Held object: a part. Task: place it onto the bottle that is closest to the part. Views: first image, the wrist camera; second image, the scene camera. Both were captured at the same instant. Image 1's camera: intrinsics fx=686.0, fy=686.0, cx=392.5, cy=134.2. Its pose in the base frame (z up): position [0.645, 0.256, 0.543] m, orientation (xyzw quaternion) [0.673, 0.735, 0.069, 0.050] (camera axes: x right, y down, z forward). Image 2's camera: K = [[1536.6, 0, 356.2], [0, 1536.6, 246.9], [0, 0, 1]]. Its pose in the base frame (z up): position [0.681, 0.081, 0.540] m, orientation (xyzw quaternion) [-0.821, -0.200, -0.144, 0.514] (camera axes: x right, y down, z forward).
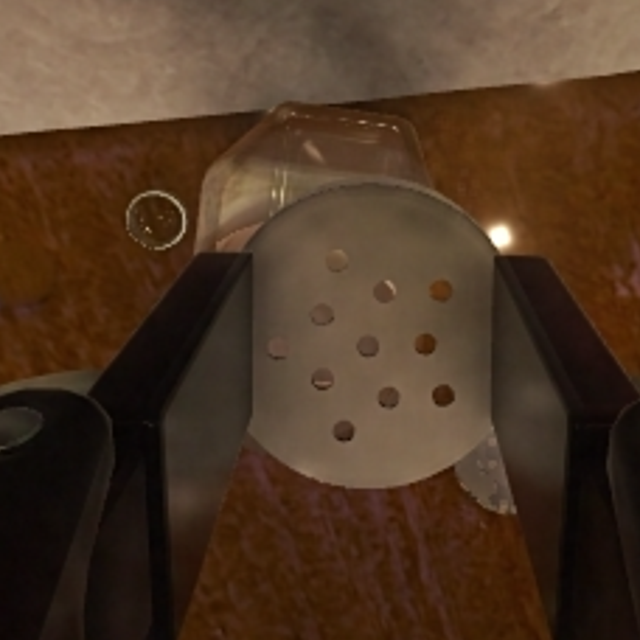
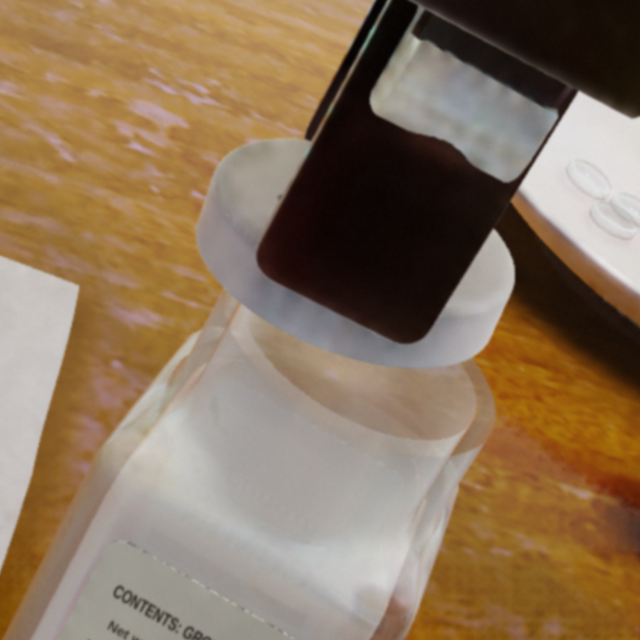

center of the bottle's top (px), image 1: (294, 342)
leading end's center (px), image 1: (370, 318)
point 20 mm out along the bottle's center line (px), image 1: (274, 421)
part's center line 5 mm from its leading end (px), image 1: (370, 330)
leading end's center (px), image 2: (346, 274)
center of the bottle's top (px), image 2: (362, 350)
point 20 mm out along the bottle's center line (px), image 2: (437, 222)
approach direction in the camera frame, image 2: [-0.44, 0.79, 0.43]
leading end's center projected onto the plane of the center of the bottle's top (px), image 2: (336, 291)
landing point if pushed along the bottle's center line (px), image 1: (371, 309)
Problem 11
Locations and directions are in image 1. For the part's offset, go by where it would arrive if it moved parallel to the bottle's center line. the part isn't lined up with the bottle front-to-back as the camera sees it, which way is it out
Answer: forward, toward the camera
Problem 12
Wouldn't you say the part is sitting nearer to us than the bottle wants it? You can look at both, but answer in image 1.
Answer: Yes
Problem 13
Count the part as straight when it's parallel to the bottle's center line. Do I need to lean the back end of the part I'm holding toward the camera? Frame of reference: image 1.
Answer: No.
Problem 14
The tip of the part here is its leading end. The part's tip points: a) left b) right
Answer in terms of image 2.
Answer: b
